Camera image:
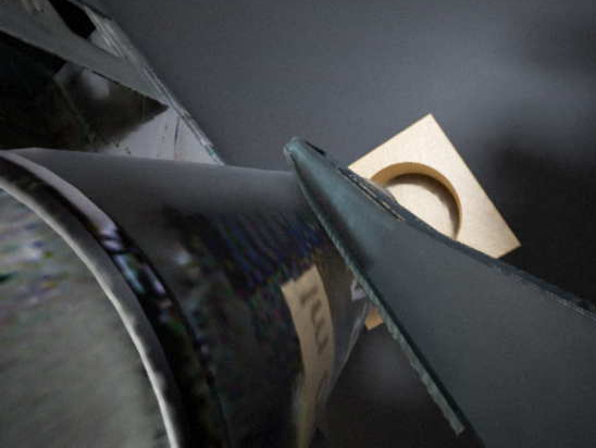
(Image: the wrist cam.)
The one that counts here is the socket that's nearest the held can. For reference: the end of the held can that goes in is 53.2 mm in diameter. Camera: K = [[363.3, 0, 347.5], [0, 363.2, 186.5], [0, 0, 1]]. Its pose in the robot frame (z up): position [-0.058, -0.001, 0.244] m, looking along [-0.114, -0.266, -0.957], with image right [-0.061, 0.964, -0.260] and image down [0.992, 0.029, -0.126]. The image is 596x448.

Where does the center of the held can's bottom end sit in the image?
[354, 228]
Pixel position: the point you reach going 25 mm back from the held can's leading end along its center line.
[342, 234]
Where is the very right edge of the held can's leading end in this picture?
[407, 227]
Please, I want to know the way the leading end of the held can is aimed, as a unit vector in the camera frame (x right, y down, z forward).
[0.22, -0.01, 0.97]
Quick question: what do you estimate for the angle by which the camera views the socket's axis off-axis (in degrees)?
6.7°
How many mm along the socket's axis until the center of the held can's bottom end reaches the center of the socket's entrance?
Hard to tell from nearly end-on: probably 3 to 23 mm. A look from the side would help.
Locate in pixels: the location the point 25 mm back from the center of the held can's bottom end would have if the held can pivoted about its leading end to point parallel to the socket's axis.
[340, 227]
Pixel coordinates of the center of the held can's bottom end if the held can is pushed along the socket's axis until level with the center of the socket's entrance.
[357, 228]
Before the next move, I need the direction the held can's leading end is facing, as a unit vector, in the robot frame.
[-0.14, -0.05, -0.99]
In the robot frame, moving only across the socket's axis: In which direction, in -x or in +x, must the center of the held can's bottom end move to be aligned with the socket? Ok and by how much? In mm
-x, 8.9 mm
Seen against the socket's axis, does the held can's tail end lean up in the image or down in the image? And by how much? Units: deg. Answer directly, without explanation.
Down, 8.1°
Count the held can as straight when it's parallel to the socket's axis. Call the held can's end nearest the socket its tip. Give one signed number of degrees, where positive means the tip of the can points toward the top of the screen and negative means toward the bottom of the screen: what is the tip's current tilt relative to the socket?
8.1
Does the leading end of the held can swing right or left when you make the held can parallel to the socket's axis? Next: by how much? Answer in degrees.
Right, 2.1°
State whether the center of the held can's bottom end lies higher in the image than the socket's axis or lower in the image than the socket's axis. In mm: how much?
Lower, 7.2 mm
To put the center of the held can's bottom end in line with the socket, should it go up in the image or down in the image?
Up
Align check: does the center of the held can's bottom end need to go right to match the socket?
Yes
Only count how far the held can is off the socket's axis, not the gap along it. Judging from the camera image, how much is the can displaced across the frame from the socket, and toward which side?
26.3 mm toward the left
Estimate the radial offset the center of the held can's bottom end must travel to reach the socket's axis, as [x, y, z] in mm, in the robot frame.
[-8.9, 25.7, 0.0]
